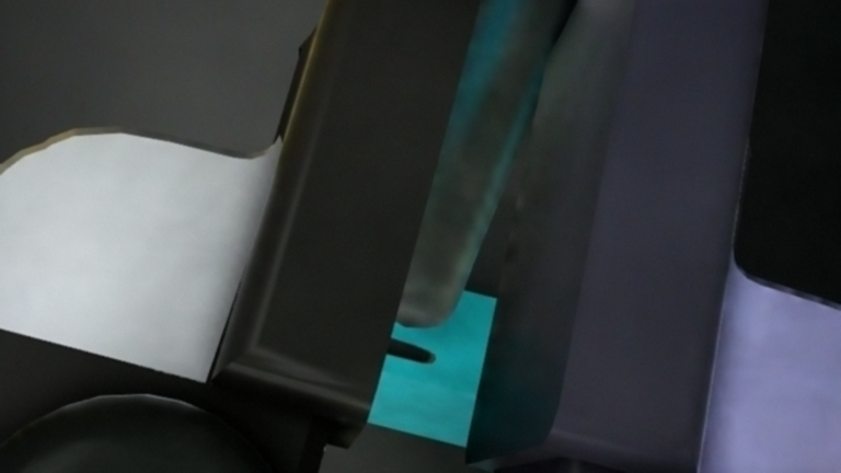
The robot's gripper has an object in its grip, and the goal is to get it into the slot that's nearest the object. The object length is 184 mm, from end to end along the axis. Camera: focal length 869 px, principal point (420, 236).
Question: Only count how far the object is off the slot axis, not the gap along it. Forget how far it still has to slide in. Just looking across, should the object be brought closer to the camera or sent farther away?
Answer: farther away
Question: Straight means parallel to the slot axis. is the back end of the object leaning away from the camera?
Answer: no
